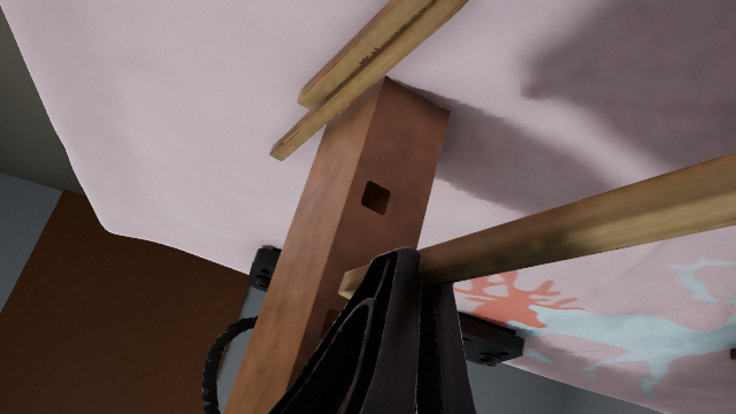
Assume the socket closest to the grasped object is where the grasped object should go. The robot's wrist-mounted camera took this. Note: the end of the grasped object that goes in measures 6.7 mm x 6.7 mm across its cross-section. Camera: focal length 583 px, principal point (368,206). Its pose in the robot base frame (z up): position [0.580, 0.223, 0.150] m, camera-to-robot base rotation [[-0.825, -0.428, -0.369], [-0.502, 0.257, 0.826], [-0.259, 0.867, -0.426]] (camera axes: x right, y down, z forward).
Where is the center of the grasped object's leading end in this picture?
(350,287)
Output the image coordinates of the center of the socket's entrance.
(337,328)
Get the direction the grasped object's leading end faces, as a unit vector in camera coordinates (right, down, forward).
[-0.50, 0.24, 0.83]
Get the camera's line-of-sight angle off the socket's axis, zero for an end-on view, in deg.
28
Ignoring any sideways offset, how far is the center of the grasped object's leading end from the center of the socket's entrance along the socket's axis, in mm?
17.4 mm
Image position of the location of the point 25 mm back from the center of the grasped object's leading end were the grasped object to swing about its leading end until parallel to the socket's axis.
(402,272)
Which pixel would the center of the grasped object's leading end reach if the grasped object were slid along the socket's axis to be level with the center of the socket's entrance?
(321,296)
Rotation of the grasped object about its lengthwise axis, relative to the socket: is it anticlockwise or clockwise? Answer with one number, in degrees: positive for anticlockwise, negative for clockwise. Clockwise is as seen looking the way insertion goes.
-3
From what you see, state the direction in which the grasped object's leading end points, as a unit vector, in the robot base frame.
[0.01, 1.00, -0.02]
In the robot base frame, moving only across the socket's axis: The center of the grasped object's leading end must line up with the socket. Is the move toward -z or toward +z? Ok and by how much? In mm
6.8 mm +z
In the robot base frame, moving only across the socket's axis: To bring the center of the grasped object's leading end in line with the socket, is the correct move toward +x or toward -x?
-x
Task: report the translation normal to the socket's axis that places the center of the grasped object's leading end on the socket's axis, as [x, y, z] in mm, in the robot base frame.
[-7.8, 0.0, 6.8]
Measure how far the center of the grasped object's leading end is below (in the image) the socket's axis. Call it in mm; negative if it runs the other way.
-10.0
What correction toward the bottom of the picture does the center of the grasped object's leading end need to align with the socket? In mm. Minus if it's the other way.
10.0
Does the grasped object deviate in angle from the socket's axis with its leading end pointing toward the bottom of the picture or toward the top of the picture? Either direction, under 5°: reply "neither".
neither
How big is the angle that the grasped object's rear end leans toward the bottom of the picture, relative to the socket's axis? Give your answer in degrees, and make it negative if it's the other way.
1
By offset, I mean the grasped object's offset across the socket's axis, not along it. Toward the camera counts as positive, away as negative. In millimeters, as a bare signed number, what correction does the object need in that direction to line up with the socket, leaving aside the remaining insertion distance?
-2.9
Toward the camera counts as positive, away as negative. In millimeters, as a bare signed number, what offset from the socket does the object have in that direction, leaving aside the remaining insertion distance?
2.9
